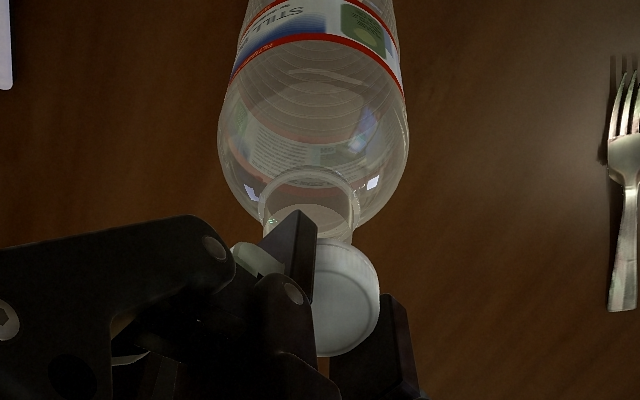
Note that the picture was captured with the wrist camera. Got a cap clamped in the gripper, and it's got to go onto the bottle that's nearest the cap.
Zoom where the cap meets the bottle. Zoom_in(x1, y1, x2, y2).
zoom_in(240, 130, 430, 320)
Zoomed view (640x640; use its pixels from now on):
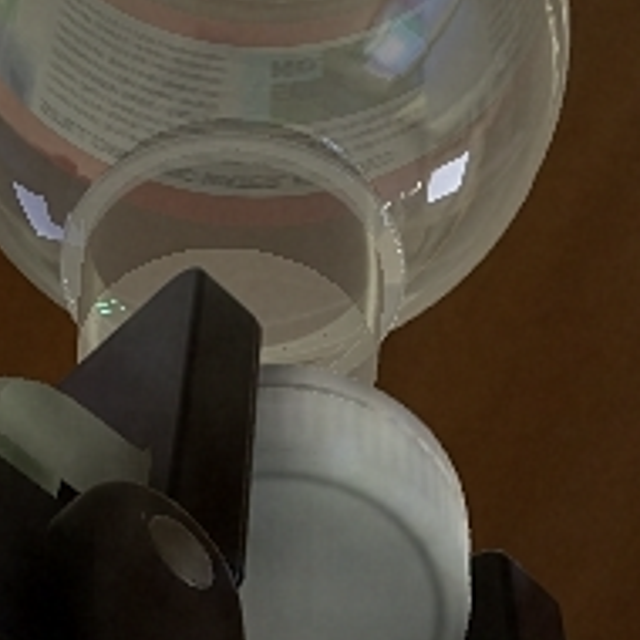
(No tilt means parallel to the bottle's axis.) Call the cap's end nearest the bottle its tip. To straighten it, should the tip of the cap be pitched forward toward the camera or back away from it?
The tip should be pitched forward toward the camera.
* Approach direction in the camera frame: [0.03, -0.63, 0.78]
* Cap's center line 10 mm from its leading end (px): (275, 603)
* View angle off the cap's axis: 31.8°
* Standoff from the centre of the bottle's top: 16.8 mm
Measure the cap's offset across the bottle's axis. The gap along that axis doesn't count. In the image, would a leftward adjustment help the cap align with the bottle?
Yes
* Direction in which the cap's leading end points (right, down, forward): [0.02, -0.41, 0.91]
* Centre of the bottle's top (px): (227, 363)
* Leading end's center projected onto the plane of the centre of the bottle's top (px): (282, 379)
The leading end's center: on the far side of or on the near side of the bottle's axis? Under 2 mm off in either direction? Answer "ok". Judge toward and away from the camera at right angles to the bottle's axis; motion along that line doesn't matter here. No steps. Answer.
ok
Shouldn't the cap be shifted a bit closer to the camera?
Yes
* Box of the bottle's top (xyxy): [75, 246, 378, 471]
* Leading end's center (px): (277, 529)
